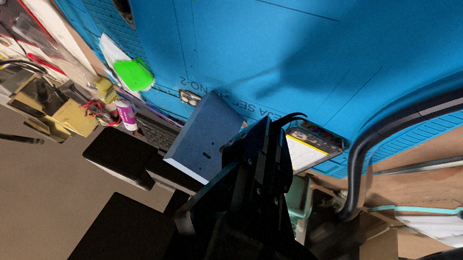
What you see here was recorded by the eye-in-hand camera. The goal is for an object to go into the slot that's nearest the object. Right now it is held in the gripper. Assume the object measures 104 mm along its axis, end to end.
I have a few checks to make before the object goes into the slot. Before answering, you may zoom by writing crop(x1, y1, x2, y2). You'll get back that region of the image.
crop(160, 110, 260, 210)
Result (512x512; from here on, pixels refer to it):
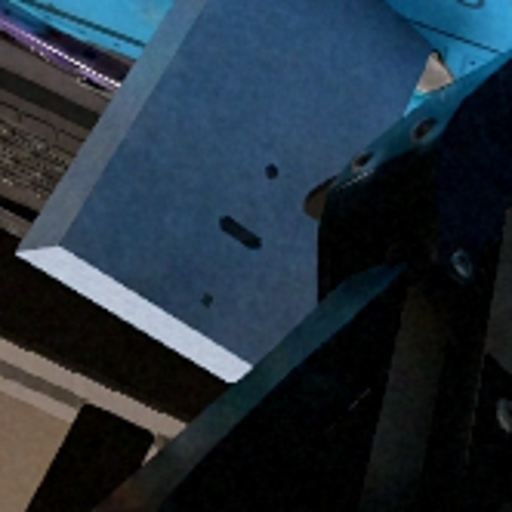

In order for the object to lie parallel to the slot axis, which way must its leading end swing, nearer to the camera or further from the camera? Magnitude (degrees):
Unclear from this view: somewhere between 18° nearer and 10° further. A closer look or another angle would help.
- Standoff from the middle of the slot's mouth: 26.8 mm
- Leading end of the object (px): (311, 212)
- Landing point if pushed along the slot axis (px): (248, 221)

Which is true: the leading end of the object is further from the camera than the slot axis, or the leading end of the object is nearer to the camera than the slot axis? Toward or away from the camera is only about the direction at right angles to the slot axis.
Further

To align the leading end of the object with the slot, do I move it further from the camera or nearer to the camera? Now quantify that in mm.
Nearer, 2.6 mm

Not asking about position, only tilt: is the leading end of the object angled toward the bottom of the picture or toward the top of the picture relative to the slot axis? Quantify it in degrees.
Unclear from this view: somewhere between 12° up and 16° down. A closer look or another angle would help.
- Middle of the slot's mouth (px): (240, 233)

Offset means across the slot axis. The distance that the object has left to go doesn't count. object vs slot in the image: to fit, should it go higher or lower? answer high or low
low
